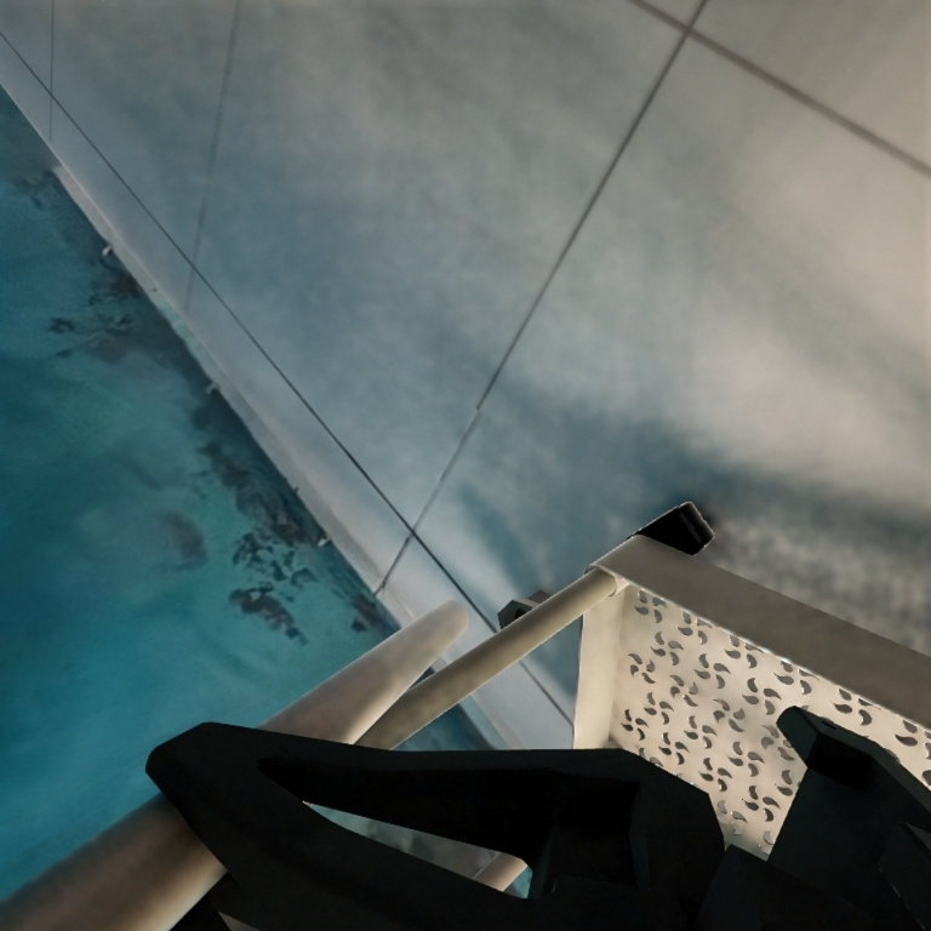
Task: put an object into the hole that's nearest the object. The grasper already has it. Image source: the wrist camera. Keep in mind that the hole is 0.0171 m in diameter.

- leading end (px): x=451, y=618
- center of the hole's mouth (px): x=516, y=620
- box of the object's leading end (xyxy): [433, 599, 469, 636]
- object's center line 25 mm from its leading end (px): x=436, y=629
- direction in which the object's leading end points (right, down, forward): [0.20, 0.05, 0.98]
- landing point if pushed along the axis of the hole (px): x=529, y=609
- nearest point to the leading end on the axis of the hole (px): x=432, y=635

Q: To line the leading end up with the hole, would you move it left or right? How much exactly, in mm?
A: left, 8.5 mm

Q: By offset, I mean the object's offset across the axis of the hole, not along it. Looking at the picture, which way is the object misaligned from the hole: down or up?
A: Up

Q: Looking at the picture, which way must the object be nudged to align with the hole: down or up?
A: Down

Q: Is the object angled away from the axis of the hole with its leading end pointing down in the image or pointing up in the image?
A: up

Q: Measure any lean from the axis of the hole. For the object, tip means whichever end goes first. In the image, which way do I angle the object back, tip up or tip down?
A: Tip down

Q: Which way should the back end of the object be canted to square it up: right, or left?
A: It should be canted left.

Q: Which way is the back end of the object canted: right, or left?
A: It's canted right.
